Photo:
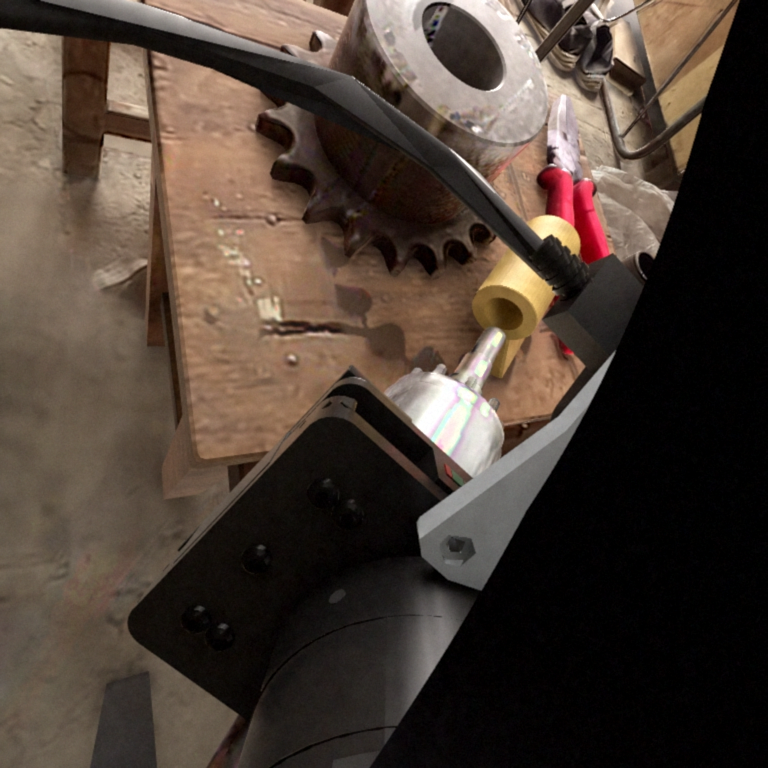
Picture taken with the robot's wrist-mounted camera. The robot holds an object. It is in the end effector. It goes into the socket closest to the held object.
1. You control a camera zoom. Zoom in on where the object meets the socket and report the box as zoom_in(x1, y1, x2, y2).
zoom_in(380, 250, 540, 410)
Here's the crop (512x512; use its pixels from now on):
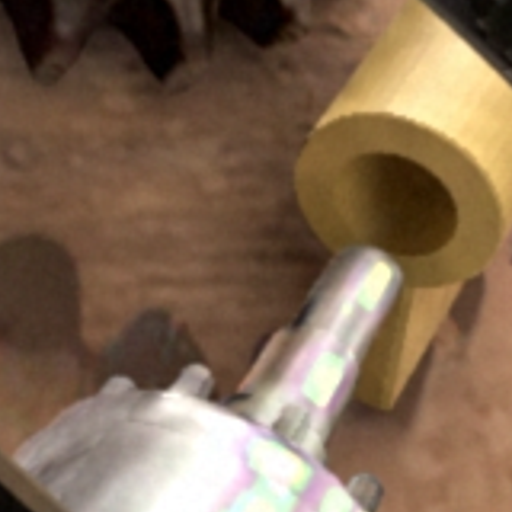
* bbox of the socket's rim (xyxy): [333, 152, 458, 256]
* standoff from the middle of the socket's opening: 0.0057 m
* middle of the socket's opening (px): (394, 205)
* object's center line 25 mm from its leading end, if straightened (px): (297, 383)
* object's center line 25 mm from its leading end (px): (303, 379)
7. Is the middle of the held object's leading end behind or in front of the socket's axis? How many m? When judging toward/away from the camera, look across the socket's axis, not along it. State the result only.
0.0088 m behind
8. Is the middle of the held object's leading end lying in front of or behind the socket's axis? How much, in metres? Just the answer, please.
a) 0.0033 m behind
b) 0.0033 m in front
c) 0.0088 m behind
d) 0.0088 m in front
c
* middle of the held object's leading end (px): (368, 271)
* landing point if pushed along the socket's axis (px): (383, 247)
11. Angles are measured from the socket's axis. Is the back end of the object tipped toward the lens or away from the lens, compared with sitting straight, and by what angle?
Toward the lens, 3.3°
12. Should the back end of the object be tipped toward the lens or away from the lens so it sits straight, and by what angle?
Away from the lens, 3.3°
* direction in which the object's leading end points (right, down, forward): [0.50, -0.67, 0.55]
